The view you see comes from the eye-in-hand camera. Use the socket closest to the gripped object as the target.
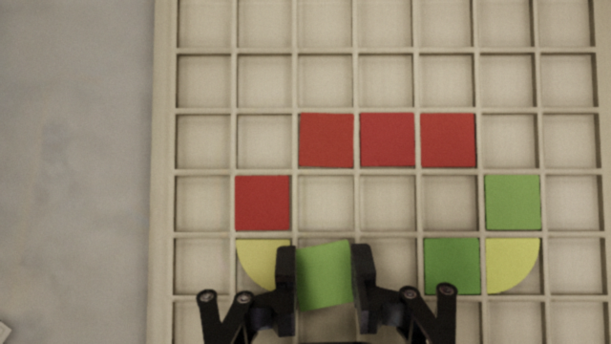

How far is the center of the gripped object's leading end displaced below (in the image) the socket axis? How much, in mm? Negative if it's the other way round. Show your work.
Leading end at (324, 274), socket at (326, 266)
Gap along the axis ≈ 15.2 mm
Pushed straight in, it lands at (322, 268)
Its miss has a component of 1.8 px toward the bottom of the picture
Scale that way ≈ 2.17 px/mm
Offset = 1.8 / 2.17 = 0.8 mm
Answer: 0.8

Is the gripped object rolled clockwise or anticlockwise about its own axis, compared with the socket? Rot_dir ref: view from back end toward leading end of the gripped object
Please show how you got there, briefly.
Across its leading end, its midline runs from (294, 280) to (353, 268)
Matched to the socket, that would run from (294, 274) to (354, 274)
So it's rolled about 11° anticlockwise
Answer: anticlockwise

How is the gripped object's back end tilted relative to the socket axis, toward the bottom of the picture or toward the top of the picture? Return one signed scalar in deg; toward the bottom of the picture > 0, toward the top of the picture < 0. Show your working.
Leading end at (324, 274)
10 mm back along its center line: (325, 279)
If it were straight, that would be at (325, 278)
The difference has a component of 0.6 px toward the bottom of the picture
At about 2.5 px/mm, that's 0.6 / 2.5 = 0.2 mm
Its back end leans asin(0.2 / 10) = 1° that way, so its leading end points toward the top of the picture
Answer: 1

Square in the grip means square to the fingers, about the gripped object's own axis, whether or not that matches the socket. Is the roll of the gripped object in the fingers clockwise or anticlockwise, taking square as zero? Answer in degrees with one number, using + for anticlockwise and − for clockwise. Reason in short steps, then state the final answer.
Across its leading end, its midline runs from (294, 280) to (353, 268)
Square in the fingers, that would run from (294, 275) to (354, 273)
So it's rolled about 10° anticlockwise
Answer: 10
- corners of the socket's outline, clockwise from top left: (297, 237), (355, 237), (355, 295), (298, 295)
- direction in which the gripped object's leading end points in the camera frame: [0.01, 0.04, 1.00]
